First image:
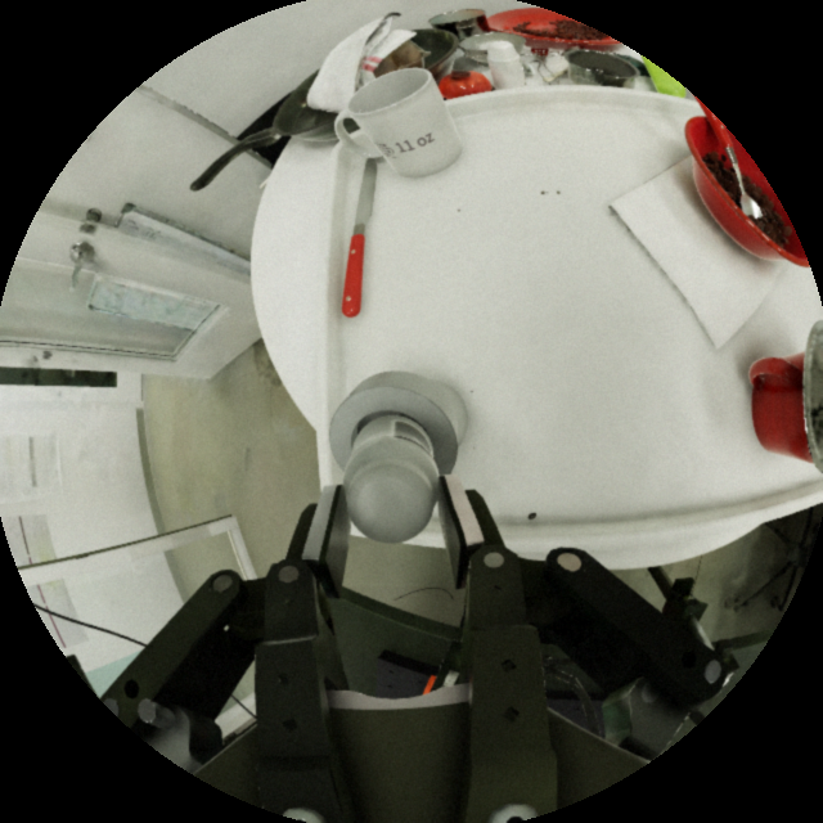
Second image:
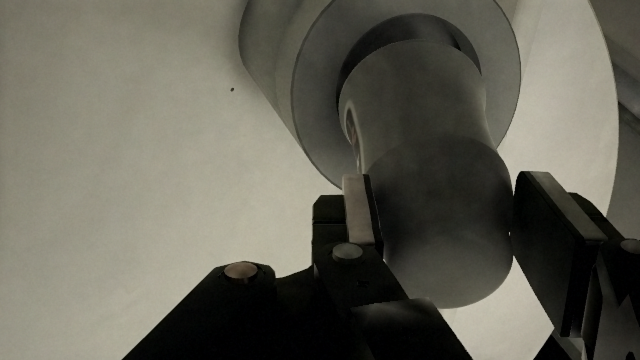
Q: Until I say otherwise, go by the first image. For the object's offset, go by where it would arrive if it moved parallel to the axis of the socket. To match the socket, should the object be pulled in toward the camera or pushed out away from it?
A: Pushed out
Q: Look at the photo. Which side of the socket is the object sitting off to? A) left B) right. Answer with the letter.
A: B
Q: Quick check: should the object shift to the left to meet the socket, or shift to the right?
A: It should shift to the left.
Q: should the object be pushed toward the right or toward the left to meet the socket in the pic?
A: toward the left
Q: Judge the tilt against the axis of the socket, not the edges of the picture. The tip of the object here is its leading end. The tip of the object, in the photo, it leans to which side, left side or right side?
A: left
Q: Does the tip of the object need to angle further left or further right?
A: Further right
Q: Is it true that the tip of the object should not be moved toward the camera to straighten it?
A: No
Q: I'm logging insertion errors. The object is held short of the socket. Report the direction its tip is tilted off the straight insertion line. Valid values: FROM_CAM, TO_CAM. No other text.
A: FROM_CAM
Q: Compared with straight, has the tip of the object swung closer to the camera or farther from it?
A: farther
